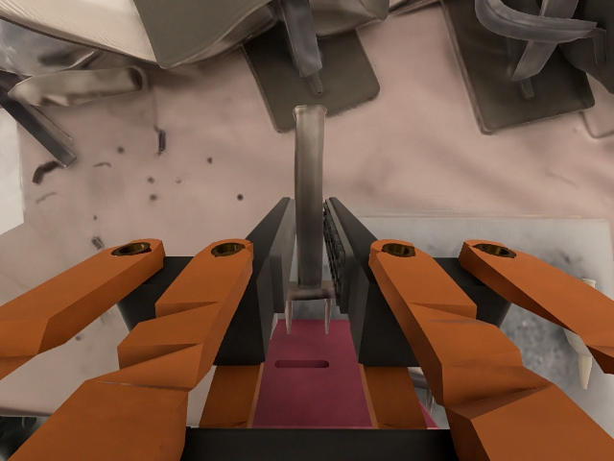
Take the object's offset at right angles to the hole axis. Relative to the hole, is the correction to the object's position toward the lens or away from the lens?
Toward the lens
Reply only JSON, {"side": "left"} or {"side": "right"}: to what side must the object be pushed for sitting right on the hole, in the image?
{"side": "left"}
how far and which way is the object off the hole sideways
3.3 mm right
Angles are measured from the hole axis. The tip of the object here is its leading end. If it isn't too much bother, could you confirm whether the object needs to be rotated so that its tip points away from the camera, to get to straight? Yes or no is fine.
No
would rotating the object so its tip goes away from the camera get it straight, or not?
no
